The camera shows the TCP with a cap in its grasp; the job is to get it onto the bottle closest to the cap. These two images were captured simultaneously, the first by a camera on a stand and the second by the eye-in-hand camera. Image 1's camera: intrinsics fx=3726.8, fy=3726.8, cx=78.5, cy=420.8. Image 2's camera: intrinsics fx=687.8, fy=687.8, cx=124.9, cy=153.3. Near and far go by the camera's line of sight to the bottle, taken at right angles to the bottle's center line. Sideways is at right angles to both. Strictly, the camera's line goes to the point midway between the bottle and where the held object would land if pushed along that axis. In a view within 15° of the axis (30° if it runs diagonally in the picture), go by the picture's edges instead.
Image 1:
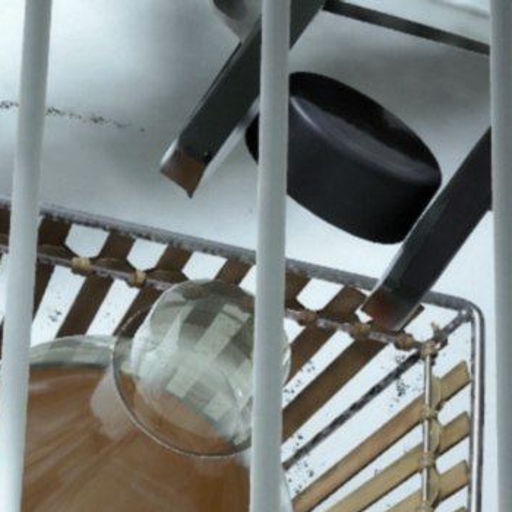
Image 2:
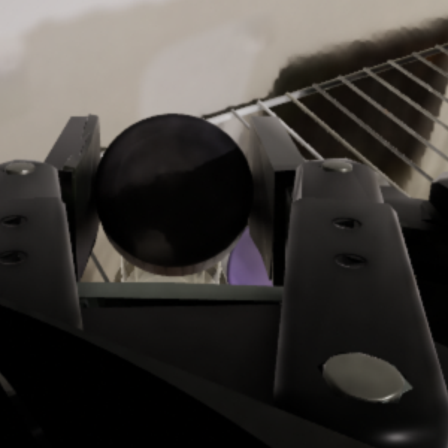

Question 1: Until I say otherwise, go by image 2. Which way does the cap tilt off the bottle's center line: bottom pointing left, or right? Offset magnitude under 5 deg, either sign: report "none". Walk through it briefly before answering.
Bottom at (173, 201)
10 mm back along its center line: (173, 188)
If it were straight, that would be at (173, 163)
The difference has a component of 0.3 px left
At about 5.29 px/mm, that's 0.3 / 5.29 = 0.1 mm
Its rear end leans asin(0.1 / 10) = 1° that way, so its bottom points right
Final answer: none
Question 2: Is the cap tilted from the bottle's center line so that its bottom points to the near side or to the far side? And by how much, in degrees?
Far side, 31 deg
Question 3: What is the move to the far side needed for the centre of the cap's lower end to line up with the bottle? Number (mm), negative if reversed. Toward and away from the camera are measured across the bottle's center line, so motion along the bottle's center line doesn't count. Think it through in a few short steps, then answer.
Image 2: bottom at (173, 201), bottle at (171, 254)
Image 1: bottom at (325, 184), bottle at (221, 340)
Let g be the gap along the axis, d the offset away from image 2's camera, and s the offset to the right in image 2
s ≈ 0.2 mm
In image 2 it looks 10.5 mm out along the axis: 0.66 g + 0.75 d = 10.5
In image 1 it looks 29.2 mm out along the axis: 0.6 g - 0.8 d + 0.04 s = 29.2
Solving: g = 31.0 mm, d = -13.3 mm
Final answer: 13.3
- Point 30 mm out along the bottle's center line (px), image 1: (285, 241)
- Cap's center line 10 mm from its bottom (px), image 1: (360, 134)
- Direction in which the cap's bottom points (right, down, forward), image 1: [-0.51, 0.76, 0.40]
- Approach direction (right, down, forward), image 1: [-0.29, 0.49, 0.82]
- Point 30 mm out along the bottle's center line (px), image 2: (173, 161)
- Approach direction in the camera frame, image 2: [0.03, 0.76, 0.64]
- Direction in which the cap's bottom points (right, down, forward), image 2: [0.06, 0.32, 0.95]
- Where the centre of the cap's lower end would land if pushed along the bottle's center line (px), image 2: (170, 297)
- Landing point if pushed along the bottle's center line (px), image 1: (259, 286)
